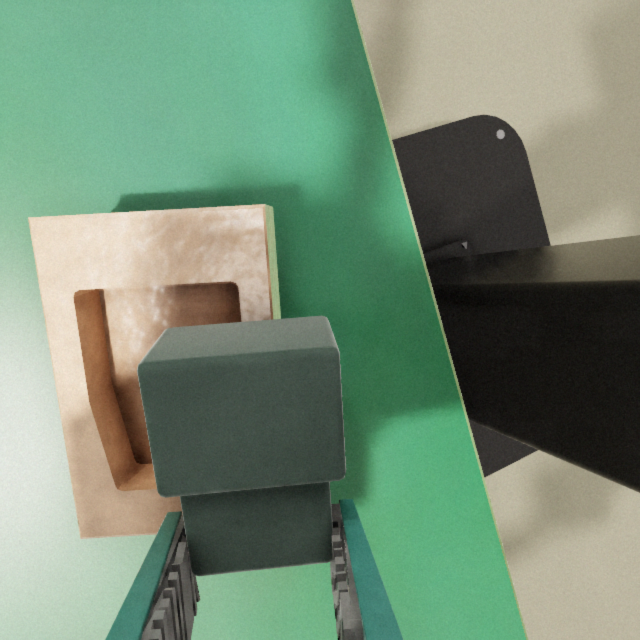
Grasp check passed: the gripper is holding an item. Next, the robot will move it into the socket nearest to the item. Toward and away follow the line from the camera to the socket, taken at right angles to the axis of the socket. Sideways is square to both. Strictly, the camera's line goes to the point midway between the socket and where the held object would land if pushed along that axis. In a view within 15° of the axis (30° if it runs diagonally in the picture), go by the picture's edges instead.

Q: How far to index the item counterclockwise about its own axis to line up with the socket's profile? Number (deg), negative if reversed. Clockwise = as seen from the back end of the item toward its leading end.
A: -1
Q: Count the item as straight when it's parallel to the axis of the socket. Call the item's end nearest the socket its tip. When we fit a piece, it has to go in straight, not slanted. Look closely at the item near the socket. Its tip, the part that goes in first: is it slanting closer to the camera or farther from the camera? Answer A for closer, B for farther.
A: A
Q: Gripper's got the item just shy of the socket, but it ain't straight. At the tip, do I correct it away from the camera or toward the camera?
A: Away
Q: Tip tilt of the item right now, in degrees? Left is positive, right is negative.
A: +5°
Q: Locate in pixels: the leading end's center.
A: (257, 420)
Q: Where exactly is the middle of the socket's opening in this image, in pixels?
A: (167, 390)
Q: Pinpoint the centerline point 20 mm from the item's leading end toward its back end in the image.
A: (253, 455)
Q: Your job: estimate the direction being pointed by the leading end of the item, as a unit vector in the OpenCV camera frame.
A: [-0.07, -0.26, 0.96]
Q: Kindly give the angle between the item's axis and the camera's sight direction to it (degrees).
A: 26
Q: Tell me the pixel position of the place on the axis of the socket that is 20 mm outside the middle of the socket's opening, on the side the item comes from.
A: (146, 415)
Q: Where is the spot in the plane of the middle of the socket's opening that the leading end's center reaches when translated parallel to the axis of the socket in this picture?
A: (258, 414)
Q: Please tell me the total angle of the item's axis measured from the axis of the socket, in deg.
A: 5
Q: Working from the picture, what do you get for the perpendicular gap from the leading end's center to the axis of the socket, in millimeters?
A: 28.5
